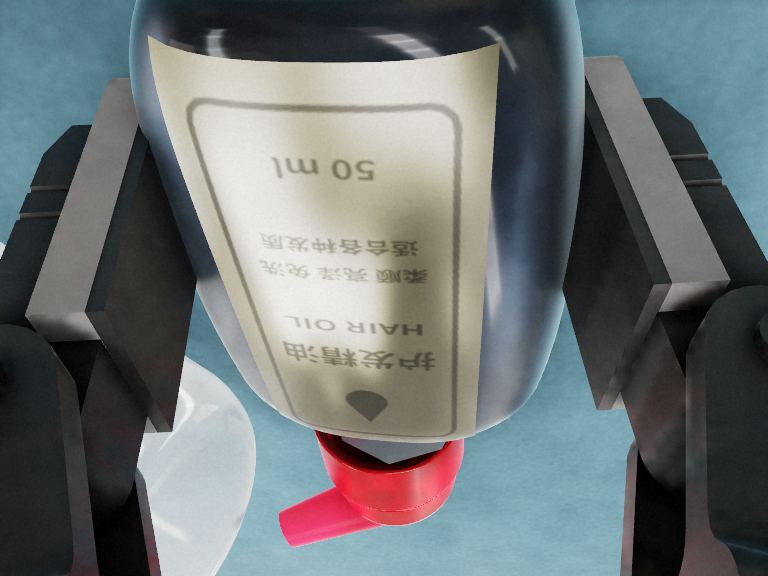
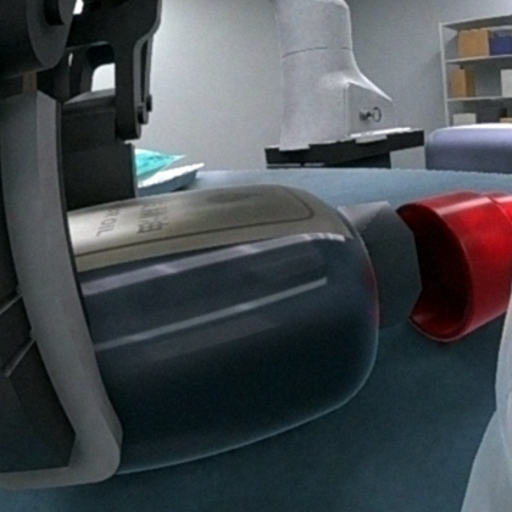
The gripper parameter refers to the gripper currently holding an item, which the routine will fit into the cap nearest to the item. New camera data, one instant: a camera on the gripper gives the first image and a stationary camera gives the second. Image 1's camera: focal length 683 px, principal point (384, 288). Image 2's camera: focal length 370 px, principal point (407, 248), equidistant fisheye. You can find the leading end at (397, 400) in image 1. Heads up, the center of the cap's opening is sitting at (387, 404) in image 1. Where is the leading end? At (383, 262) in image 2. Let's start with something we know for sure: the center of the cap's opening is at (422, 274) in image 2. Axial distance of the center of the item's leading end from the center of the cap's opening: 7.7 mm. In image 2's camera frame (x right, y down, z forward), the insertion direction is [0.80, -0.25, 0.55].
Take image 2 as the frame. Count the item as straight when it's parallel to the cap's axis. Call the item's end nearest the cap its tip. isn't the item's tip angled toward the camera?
no
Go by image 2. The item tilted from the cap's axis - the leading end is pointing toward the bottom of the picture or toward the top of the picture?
down
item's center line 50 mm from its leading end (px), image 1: (375, 221)
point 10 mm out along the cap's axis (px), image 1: (382, 375)
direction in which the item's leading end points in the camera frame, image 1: [0.07, 0.62, 0.78]
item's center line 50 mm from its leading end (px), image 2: (130, 315)
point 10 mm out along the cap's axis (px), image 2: (383, 288)
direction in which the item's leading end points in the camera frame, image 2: [0.81, -0.16, 0.56]
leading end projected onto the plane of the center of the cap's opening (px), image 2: (413, 252)
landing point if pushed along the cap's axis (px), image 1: (400, 422)
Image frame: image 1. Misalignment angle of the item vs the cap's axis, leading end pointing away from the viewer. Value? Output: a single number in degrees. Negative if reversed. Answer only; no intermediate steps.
+5
